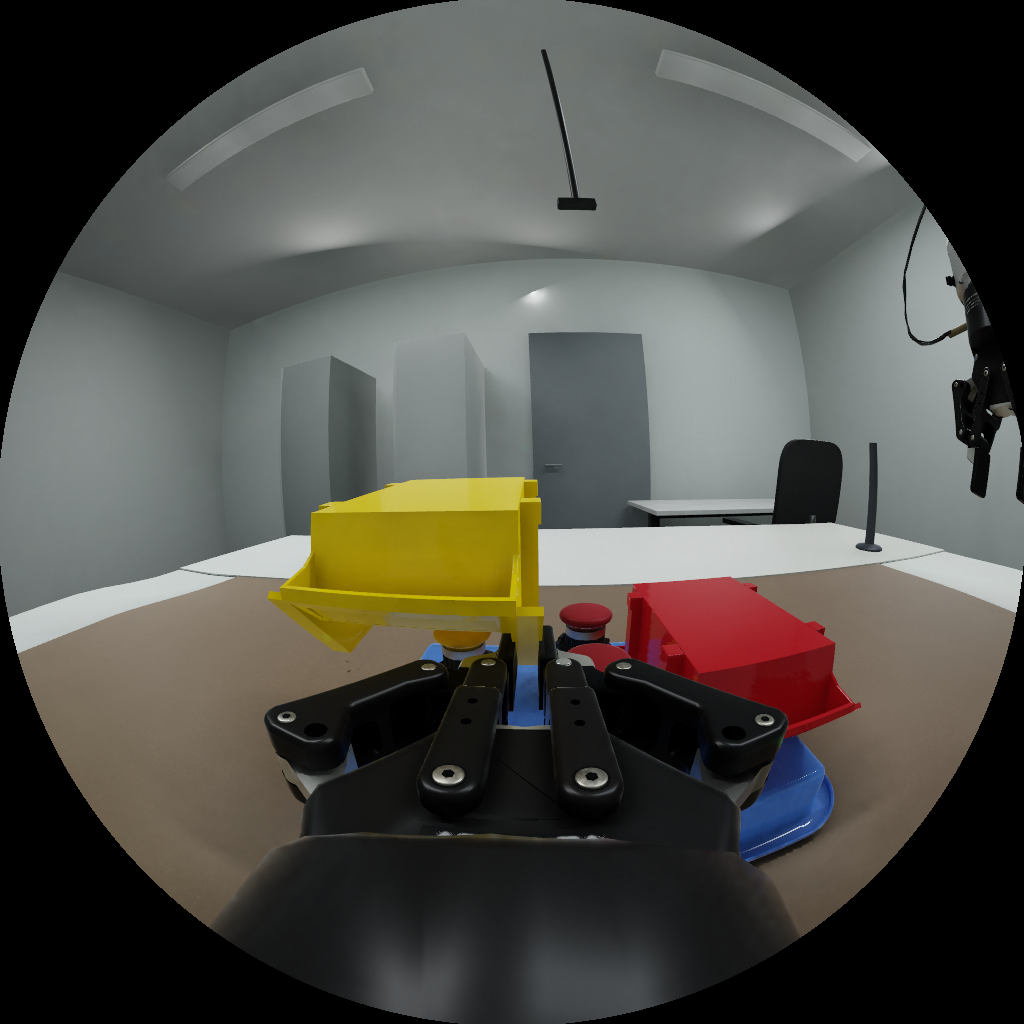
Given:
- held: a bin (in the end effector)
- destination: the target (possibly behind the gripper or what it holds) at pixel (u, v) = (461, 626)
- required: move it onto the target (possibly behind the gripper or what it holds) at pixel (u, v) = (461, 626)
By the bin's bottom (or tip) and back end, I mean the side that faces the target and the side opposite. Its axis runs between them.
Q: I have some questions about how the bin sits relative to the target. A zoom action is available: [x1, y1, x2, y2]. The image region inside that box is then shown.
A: [240, 390, 560, 710]
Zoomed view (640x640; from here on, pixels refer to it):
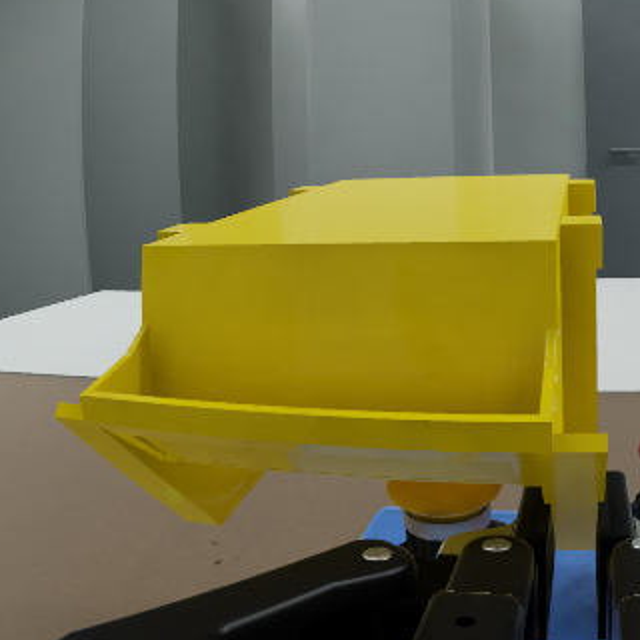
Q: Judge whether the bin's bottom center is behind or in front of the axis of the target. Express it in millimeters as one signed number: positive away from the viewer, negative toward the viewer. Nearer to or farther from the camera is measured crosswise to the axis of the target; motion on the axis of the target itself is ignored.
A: +2.2
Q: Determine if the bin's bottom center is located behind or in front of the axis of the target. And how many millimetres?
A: Behind, 2.2 mm
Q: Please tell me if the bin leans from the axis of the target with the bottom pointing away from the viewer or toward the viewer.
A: Away
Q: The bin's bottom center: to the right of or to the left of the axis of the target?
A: Left
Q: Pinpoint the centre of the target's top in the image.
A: (443, 473)
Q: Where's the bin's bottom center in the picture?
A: (431, 425)
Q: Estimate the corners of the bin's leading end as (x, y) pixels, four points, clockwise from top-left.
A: (343, 352), (593, 354), (600, 553), (184, 522)
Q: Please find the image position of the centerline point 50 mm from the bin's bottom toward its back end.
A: (420, 280)
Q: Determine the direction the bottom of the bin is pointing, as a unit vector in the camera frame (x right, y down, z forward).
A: [0.02, 0.98, 0.19]
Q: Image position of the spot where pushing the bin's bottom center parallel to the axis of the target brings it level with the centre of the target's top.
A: (435, 471)
